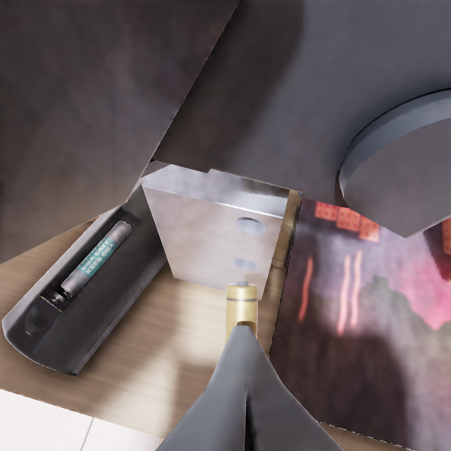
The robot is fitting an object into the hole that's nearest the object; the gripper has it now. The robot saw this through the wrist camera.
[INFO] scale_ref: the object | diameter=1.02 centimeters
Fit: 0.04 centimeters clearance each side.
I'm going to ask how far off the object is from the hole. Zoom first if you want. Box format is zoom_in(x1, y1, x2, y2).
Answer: zoom_in(170, 170, 330, 330)
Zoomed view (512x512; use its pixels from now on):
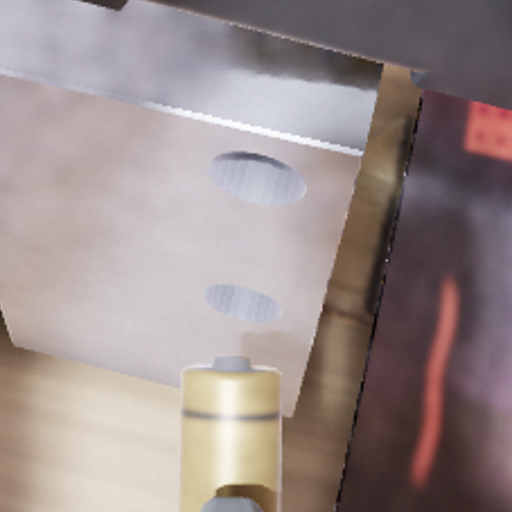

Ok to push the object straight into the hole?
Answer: Not yet. Swing the object's back end 13.8° left and 24.9° toward the camera, pivoting on its leading end. Move the object 2.3 mm left and 1.0 mm toward the camera. Then slide it straight in.
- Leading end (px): x=232, y=356
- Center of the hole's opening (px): x=256, y=179
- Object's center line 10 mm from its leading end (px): x=229, y=457
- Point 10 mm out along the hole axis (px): x=234, y=260
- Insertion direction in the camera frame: [0.26, -0.84, 0.47]
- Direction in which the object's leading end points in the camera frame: [0.03, -1.00, 0.07]
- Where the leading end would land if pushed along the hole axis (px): x=276, y=189
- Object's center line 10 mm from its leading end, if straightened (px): x=207, y=450
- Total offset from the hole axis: 2.6 mm
